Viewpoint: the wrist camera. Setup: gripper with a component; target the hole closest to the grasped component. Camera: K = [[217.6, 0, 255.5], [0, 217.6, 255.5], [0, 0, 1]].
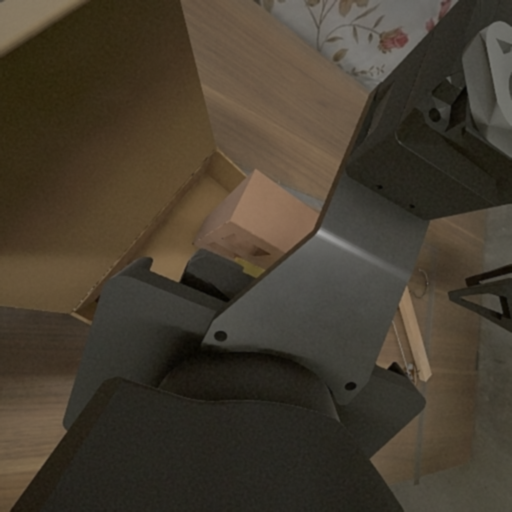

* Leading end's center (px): (255, 265)
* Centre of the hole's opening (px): (245, 246)
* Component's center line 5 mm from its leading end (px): (253, 272)
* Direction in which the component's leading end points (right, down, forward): [0.42, -0.91, 0.03]
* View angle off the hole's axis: 76°
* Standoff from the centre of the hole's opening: 12.9 mm
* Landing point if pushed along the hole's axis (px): (262, 250)
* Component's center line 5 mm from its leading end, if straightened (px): (253, 272)
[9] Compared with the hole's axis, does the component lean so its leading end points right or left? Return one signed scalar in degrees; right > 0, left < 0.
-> 1
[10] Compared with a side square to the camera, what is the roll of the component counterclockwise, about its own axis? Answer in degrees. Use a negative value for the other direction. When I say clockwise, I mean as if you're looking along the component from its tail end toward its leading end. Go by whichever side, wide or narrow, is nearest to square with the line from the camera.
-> -11
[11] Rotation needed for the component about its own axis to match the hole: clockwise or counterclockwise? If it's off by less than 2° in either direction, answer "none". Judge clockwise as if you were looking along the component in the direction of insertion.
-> Clockwise
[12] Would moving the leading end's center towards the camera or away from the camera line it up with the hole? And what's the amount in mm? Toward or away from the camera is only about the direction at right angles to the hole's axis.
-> Unclear from this view: probably between 3.0 mm away and 17.0 mm away. I'd look again from closer, or from another side.
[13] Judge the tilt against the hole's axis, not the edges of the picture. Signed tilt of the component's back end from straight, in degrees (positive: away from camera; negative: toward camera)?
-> +11°
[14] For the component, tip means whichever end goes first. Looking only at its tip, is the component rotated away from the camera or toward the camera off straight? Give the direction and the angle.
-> Toward the camera, 11°
